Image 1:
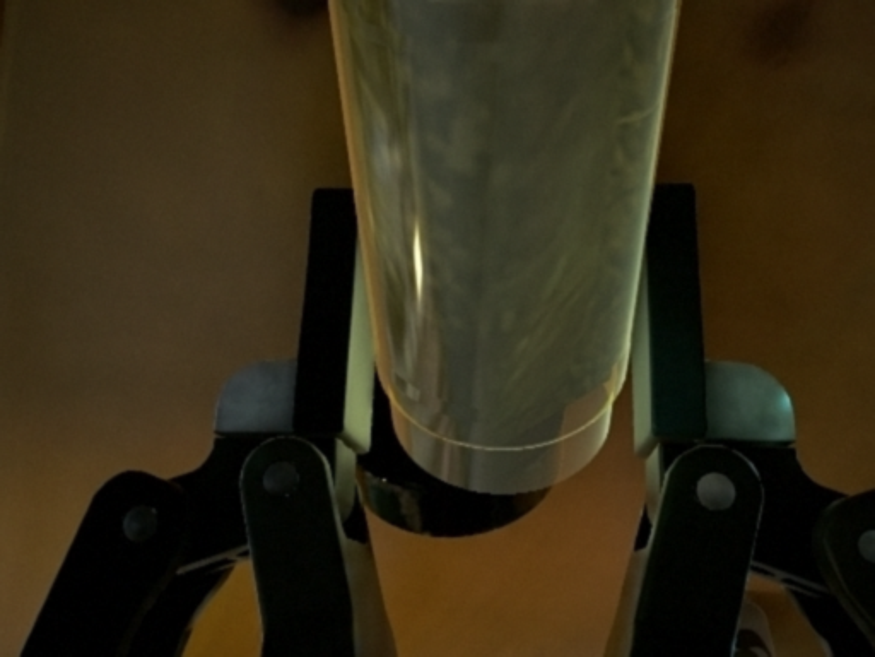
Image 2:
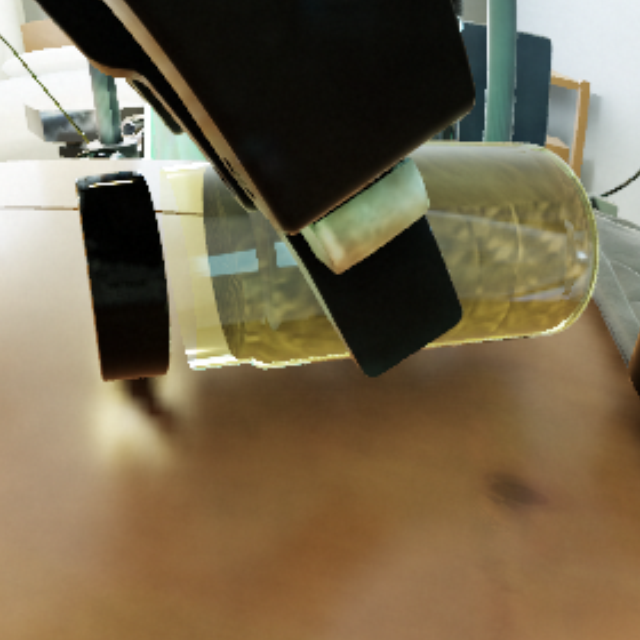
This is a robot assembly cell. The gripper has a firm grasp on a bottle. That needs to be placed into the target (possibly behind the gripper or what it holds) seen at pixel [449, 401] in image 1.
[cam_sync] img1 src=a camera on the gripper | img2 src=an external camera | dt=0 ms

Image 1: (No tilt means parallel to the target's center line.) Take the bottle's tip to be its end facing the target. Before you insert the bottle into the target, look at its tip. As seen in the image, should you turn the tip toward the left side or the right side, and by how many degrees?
The right side, 2 degrees
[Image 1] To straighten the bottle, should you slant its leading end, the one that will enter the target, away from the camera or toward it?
toward
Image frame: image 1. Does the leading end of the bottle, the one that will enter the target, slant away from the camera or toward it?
away
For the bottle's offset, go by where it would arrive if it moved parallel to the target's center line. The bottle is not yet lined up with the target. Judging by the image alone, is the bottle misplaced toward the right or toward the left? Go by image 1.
Toward the right
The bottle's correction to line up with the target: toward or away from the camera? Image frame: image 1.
Away
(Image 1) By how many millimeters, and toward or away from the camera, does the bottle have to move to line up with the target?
5.7 mm away from the camera.
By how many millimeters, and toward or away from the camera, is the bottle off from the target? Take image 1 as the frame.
5.7 mm toward the camera.
